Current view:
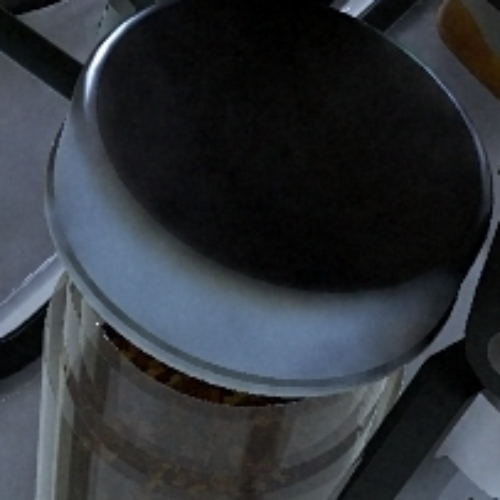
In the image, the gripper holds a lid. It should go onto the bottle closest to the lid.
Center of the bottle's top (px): (244, 264)
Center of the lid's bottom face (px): (258, 218)
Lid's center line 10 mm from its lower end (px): (284, 156)
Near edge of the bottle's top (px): (210, 418)
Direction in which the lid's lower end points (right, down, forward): [-0.33, 0.69, 0.65]
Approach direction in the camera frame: [-0.20, 0.64, 0.75]
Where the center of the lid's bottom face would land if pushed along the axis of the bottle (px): (247, 267)

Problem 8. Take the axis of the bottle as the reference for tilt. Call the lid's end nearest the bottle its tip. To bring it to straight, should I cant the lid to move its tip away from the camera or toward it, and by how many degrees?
Tip away from the camera, 7°

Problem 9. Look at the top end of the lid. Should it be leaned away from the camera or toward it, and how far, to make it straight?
Toward the camera, 7 degrees

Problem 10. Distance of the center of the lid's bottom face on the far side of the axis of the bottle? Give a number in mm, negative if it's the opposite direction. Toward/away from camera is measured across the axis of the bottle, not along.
-0.3

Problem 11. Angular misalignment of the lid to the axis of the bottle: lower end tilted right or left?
Left
